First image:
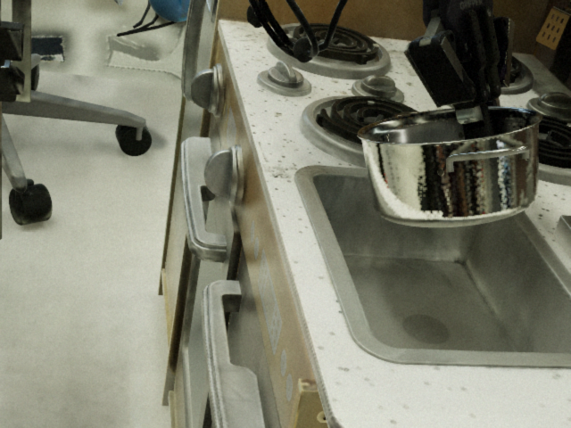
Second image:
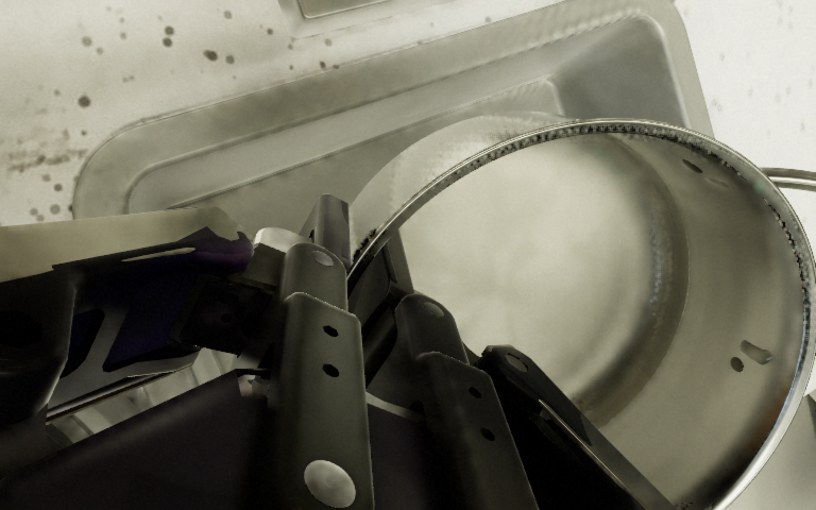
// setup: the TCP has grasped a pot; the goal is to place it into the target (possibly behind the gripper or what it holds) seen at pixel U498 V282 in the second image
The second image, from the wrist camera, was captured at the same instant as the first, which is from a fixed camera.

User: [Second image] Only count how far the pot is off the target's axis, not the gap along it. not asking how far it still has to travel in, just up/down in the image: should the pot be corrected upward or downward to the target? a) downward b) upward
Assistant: b
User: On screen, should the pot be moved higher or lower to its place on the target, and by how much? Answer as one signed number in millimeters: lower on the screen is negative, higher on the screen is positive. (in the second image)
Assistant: +3 mm
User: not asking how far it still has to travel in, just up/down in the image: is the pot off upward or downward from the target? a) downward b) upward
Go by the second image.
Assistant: a
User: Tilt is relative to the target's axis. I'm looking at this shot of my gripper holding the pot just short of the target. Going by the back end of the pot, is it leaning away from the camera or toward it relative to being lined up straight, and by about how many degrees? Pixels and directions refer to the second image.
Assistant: Toward the camera, 9°
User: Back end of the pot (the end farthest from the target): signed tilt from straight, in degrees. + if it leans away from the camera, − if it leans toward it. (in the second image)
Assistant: -9°
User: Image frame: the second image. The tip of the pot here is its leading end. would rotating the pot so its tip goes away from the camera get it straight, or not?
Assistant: no
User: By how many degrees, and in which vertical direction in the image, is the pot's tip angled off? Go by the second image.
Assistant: 20° up
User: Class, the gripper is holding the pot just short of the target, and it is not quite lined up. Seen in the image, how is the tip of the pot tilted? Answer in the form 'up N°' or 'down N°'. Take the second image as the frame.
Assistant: up 20°
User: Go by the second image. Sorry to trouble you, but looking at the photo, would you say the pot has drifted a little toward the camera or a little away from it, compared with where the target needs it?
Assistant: toward
